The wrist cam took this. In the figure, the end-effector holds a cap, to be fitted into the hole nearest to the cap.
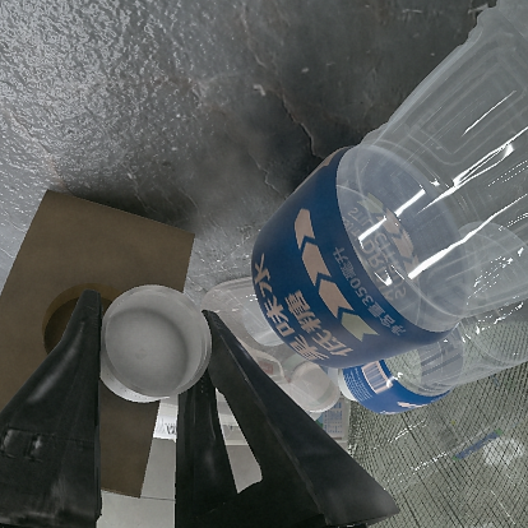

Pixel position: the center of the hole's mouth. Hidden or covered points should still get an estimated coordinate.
(93, 330)
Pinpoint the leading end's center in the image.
(141, 354)
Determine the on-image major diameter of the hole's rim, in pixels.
103 px
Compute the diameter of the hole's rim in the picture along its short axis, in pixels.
98 px
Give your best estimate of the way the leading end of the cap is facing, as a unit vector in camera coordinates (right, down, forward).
[-0.31, 0.33, 0.89]
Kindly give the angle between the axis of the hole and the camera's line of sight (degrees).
18 deg
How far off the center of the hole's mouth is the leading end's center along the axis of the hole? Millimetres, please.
14 mm
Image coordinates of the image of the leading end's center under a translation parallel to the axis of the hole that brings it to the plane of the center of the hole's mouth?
(133, 364)
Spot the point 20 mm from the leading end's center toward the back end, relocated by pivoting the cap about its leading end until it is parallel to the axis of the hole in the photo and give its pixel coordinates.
(154, 335)
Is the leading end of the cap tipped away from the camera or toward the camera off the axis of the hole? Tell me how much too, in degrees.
Away, 2 deg
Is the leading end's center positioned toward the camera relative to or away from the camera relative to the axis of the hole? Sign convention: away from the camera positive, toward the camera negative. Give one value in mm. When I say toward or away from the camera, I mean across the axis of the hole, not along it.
-6
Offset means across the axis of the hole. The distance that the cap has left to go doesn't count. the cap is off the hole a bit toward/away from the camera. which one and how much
toward, 6 mm
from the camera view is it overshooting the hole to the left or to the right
to the right
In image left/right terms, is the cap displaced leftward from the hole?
No
